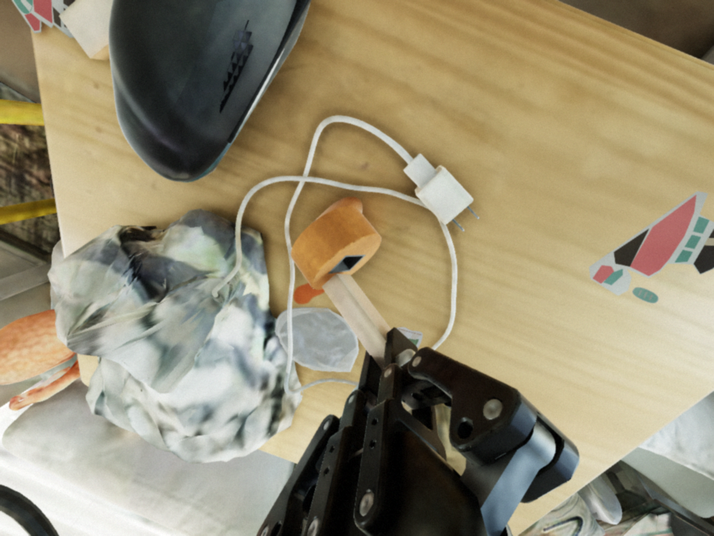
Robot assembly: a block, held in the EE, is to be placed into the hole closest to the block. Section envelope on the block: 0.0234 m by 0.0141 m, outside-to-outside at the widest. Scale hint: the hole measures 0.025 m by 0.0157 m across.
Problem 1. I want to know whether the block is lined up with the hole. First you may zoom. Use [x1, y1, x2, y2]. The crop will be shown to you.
[280, 220, 440, 380]
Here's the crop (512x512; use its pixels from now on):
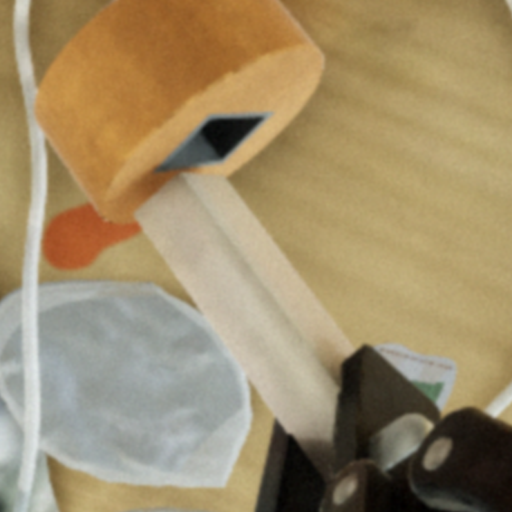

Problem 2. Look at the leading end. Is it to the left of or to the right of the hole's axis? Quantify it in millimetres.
Left, 13.2 mm

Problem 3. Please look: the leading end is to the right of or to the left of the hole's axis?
Left

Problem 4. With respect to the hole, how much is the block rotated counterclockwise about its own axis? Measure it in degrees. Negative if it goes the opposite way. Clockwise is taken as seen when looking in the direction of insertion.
-9

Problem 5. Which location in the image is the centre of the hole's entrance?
[216, 141]

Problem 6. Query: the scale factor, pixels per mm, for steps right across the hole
4.5

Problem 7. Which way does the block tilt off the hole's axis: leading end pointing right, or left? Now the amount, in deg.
0 degrees

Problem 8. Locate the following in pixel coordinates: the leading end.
[179, 193]

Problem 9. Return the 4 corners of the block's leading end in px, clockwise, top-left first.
[131, 214], [179, 170], [223, 174], [180, 213]

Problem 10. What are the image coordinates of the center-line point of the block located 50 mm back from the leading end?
[320, 385]

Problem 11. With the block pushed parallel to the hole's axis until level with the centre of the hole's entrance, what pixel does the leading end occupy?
[167, 176]

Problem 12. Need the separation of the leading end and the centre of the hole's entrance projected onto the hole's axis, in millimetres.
4.8 mm

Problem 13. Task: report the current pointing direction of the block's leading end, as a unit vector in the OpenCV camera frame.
[-0.59, -0.76, 0.27]

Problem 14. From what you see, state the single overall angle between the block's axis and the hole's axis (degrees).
0 degrees
